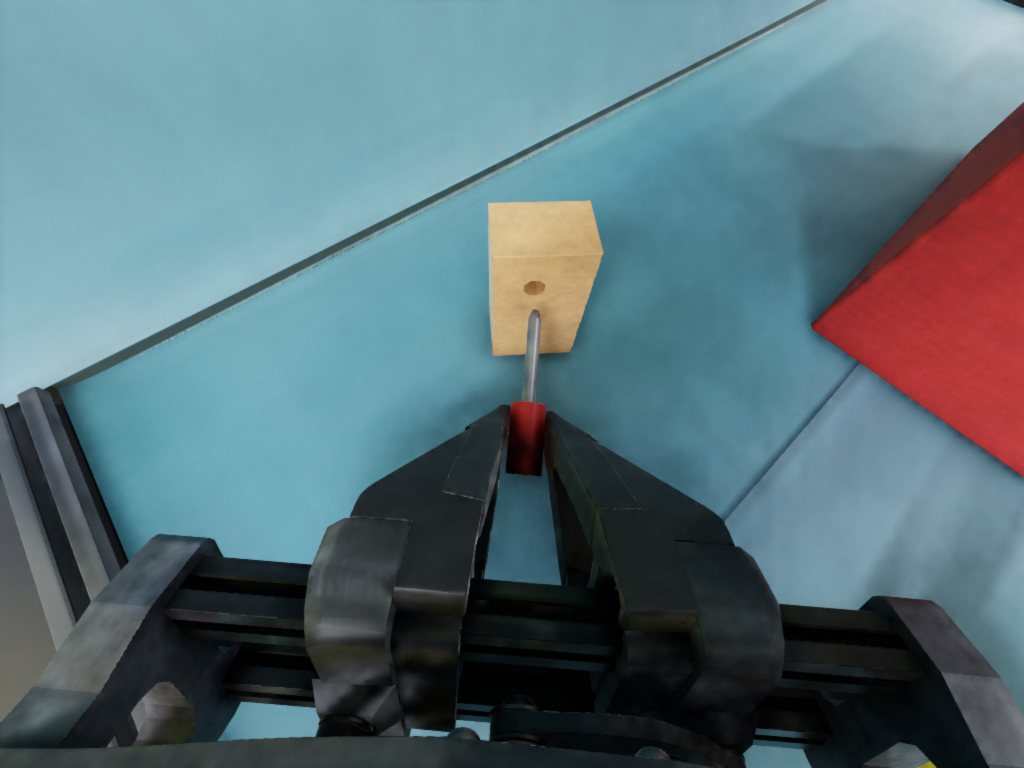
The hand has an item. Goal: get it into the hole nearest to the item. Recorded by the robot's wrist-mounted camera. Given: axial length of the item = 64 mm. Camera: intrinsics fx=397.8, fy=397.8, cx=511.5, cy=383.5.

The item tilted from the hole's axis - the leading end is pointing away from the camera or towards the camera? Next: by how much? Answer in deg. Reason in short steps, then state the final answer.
If it were straight, the item would be seen about 54° from end-on
It's seen about 68° from end-on
Its back end leans 68 - 54 = 14° away from the camera, so its leading end points towards the camera
Answer: 14° towards

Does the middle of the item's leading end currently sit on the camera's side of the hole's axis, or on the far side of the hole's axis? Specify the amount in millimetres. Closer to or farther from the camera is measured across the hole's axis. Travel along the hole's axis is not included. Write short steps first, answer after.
Leading end at (535, 310), hole at (534, 288)
Gap along the axis ≈ 7.1 mm
Pushed straight in, it lands at (533, 296)
Its miss has a component of 7.7 px away from the camera
Scale that way ≈ 1.6 px/mm
Offset = 7.7 / 1.6 = 4.8 mm
Answer: 4.8 mm to the far side

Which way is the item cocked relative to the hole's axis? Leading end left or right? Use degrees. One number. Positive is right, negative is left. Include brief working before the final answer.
Leading end at (535, 310)
50 mm back along its center line: (525, 436)
If it were straight, that would be at (551, 428)
The difference has a component of 27.3 px left
At about 2.8 px/mm, that's 27.3 / 2.8 = 9.8 mm
Its back end leans asin(9.8 / 50) = 11° that way, so its leading end points right
Answer: 11

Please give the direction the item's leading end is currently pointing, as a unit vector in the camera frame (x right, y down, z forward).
[0.08, -0.98, 0.20]
